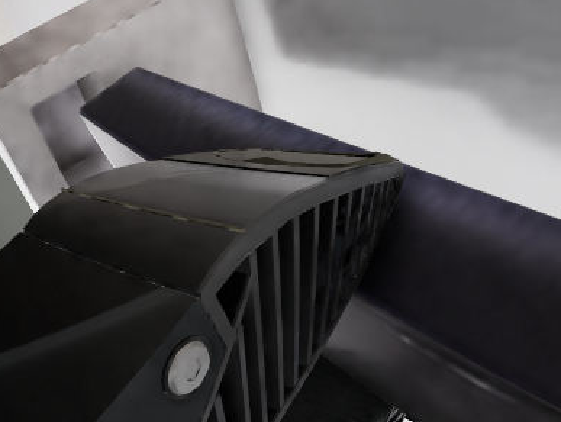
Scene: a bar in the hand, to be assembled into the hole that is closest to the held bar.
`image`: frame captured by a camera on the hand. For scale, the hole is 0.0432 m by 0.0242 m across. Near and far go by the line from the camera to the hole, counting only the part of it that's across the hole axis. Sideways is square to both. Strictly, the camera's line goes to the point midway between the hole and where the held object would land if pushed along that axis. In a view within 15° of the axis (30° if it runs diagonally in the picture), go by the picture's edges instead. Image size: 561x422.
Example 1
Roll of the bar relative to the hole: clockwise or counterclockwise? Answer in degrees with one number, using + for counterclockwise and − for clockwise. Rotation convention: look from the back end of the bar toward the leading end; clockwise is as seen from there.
7

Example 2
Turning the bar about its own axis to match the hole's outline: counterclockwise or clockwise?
clockwise

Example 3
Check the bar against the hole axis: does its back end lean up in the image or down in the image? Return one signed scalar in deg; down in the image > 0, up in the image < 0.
-1

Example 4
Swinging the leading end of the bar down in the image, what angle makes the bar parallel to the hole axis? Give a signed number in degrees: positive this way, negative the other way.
-1

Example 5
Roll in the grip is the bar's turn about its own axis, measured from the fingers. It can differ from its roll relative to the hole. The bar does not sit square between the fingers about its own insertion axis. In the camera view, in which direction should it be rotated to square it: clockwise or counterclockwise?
Clockwise

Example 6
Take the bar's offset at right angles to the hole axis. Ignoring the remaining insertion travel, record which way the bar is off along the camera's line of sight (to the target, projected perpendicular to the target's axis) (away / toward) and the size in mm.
Away, 4 mm

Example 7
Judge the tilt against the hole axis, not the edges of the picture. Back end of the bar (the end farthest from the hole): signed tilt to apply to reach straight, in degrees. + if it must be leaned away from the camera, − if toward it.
6°

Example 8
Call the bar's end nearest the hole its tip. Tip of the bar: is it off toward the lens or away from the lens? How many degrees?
Away from the lens, 6°

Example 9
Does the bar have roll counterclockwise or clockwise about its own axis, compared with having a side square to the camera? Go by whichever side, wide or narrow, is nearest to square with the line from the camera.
clockwise
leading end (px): (139, 141)
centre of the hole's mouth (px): (89, 145)
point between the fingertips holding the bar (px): (355, 246)
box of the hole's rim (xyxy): [28, 68, 142, 214]
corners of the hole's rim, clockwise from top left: (28, 107), (97, 68), (142, 176), (83, 214)
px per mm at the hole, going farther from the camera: 2.7
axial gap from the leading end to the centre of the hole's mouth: 14 mm
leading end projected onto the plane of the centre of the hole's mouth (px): (117, 125)
